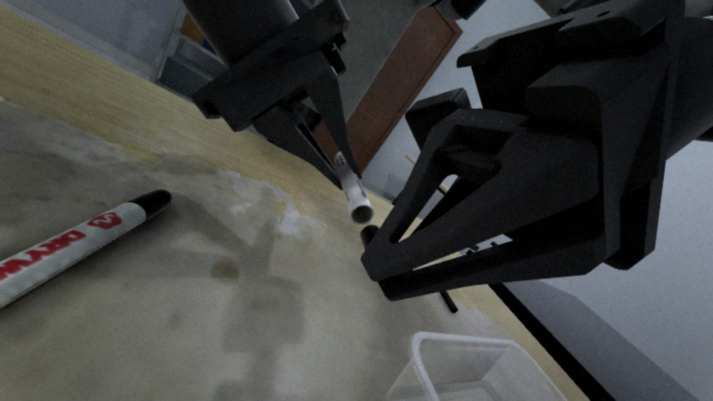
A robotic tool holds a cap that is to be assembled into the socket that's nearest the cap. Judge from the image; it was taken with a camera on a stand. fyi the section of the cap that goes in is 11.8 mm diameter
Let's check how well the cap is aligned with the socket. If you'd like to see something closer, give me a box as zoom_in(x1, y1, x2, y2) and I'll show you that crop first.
zoom_in(320, 170, 420, 270)
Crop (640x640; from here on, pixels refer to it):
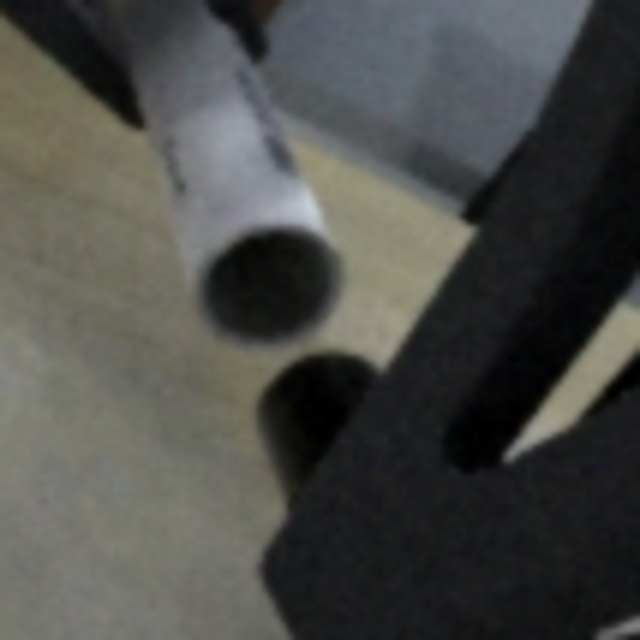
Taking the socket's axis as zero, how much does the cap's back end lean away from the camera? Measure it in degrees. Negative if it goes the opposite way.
-1
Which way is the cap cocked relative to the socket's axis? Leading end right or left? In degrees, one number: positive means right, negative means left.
-3
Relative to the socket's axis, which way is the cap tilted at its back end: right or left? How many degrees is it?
Right, 3°
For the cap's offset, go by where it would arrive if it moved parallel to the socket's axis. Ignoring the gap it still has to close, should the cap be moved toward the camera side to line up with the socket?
Yes
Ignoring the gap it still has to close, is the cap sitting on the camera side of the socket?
No
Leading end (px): (321, 407)
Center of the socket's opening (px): (269, 289)
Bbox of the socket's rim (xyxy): [205, 232, 333, 343]
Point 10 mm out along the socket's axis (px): (292, 349)
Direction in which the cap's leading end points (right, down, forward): [-0.22, -0.44, 0.87]
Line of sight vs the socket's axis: 34°
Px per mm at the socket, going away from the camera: 9.0
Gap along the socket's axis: 16.4 mm
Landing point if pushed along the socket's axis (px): (282, 302)
